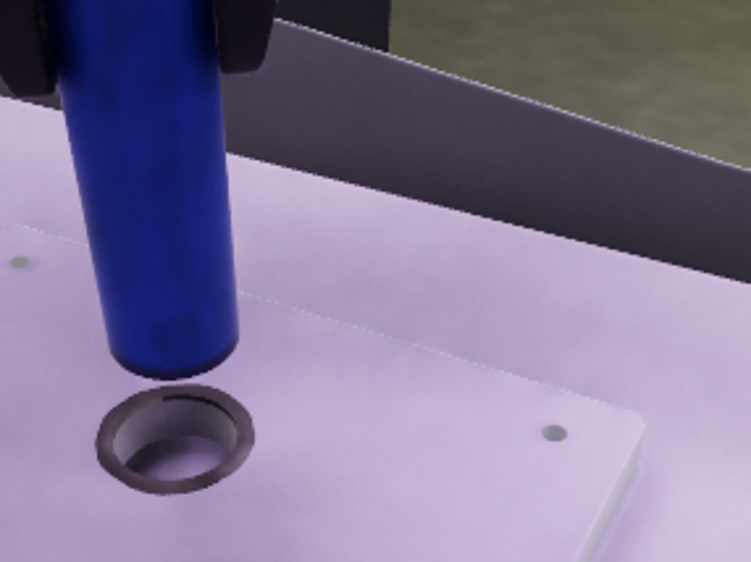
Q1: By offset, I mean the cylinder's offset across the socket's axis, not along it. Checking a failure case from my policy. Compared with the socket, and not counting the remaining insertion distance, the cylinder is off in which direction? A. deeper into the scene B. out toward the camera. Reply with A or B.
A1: B

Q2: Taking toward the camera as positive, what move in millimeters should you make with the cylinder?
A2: -4.0 mm

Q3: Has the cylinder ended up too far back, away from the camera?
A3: No

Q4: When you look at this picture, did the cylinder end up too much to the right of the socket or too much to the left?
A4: right

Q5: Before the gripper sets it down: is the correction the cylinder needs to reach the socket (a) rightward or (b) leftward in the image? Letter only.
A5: b

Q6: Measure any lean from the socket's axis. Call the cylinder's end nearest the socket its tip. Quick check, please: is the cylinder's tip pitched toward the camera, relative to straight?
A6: No

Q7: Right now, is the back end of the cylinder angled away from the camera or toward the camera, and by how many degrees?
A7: Toward the camera, 4 degrees

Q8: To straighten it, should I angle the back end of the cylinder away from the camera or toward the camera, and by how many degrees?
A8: Away from the camera, 4 degrees
